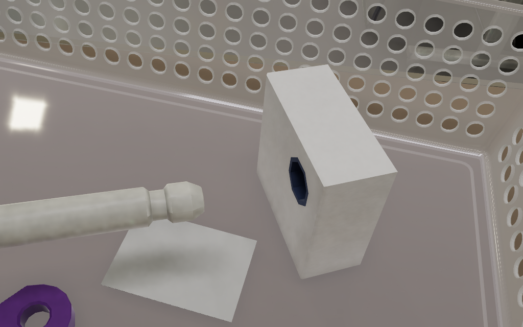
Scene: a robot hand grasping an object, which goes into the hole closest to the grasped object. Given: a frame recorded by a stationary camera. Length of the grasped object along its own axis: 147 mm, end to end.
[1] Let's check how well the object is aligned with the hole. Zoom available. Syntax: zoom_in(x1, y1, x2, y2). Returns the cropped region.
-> zoom_in(60, 17, 370, 327)
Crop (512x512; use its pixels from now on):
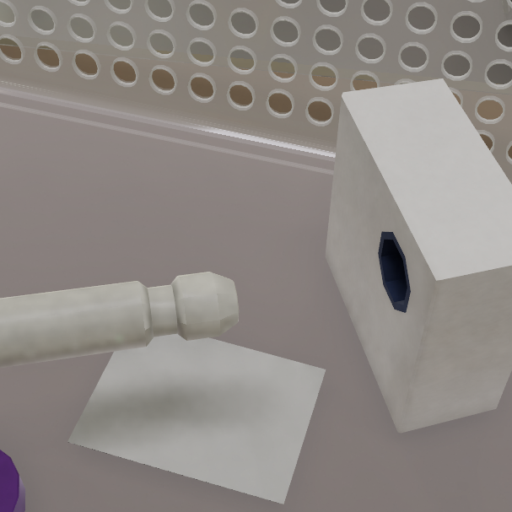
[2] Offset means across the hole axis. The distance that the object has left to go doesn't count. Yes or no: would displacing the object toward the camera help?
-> No
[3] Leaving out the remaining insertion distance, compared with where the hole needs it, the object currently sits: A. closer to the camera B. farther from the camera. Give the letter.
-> A
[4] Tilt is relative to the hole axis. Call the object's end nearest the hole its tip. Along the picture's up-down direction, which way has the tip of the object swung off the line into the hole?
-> Downward
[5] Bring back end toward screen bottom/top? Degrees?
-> Toward screen bottom, 4°
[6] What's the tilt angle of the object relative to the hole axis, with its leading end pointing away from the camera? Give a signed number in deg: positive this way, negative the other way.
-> 0
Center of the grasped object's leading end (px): (235, 300)
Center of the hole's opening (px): (393, 271)
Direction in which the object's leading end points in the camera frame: [0.96, -0.12, 0.25]
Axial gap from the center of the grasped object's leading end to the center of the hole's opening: 34.7 mm
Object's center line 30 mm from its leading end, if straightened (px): (75, 332)
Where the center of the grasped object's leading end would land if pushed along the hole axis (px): (401, 267)
